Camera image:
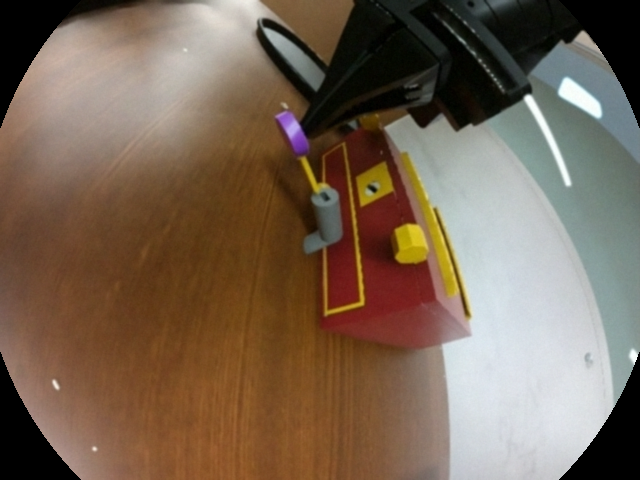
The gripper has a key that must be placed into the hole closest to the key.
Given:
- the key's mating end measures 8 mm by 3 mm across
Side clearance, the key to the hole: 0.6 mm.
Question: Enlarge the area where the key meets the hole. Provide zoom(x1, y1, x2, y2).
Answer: zoom(250, 150, 350, 250)
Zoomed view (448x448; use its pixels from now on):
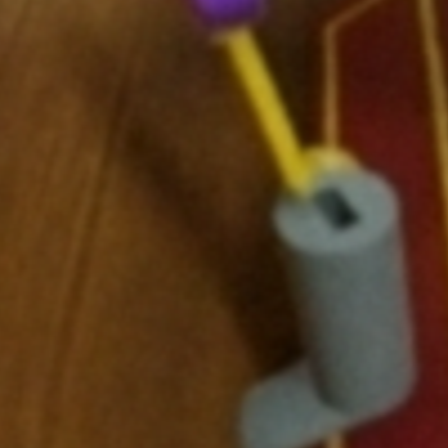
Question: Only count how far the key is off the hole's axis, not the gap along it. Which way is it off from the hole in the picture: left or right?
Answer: Left
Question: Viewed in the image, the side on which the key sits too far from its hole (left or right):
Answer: Left
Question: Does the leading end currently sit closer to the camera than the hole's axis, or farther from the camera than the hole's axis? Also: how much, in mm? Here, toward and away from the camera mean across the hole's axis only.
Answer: farther, 3.2 mm
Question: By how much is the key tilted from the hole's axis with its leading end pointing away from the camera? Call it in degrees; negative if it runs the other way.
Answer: -10
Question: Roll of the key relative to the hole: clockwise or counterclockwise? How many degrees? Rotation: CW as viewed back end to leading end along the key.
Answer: Hard to tell from this view: somewhere between 9° clockwise and 19° counterclockwise. I'd look again from closer, or from another side.
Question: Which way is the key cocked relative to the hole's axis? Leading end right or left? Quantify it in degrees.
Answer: right, 10°
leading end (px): (299, 189)
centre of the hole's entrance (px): (335, 208)
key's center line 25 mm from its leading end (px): (233, 38)
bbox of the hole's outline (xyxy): [308, 184, 363, 232]
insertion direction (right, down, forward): [0.14, 0.59, 0.80]
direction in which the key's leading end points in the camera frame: [0.33, 0.67, 0.66]
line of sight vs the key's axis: 59°
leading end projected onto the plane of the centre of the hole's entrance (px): (301, 198)
